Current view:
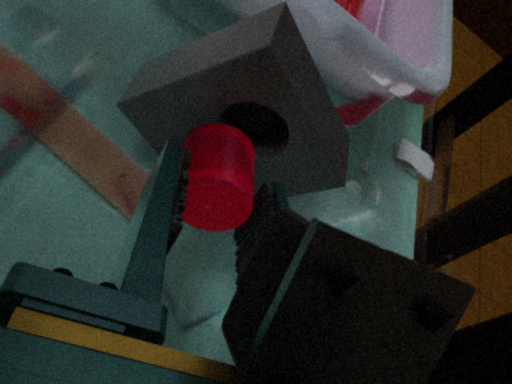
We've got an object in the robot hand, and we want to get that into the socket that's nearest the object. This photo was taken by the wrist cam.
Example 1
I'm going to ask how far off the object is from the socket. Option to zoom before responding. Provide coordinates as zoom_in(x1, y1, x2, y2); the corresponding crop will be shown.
zoom_in(130, 0, 320, 190)
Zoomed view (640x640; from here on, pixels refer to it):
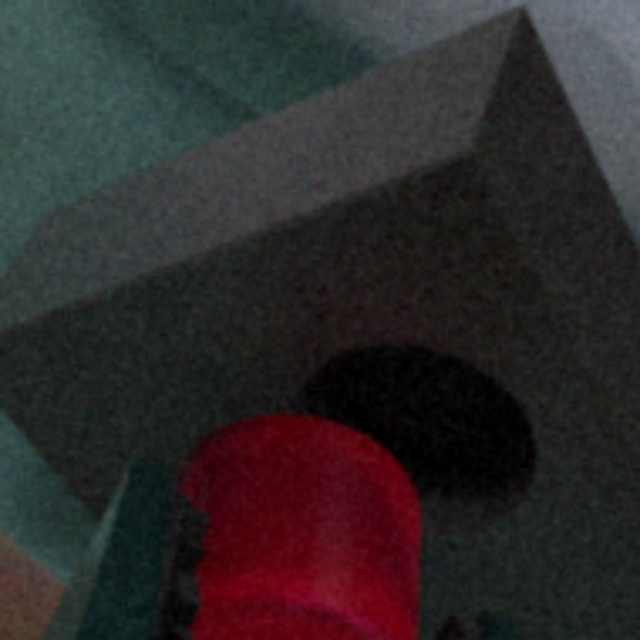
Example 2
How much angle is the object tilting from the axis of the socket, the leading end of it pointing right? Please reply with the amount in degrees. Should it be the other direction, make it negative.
-8
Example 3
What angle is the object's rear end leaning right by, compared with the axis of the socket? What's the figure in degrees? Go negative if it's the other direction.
8
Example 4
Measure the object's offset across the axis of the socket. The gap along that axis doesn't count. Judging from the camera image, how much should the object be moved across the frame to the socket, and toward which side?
10 mm toward the right
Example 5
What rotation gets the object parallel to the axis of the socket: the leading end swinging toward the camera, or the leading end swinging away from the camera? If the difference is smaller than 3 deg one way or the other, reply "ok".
toward
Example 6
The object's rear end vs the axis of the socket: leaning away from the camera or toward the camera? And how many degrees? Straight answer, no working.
toward, 5 deg
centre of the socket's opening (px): (411, 445)
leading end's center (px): (296, 510)
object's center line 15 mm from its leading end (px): (281, 602)
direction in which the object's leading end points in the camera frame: [0.05, -0.73, 0.68]
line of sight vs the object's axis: 42 deg
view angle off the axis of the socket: 43 deg
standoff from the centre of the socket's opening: 16 mm
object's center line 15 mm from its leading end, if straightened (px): (259, 603)
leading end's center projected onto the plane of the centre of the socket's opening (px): (330, 423)
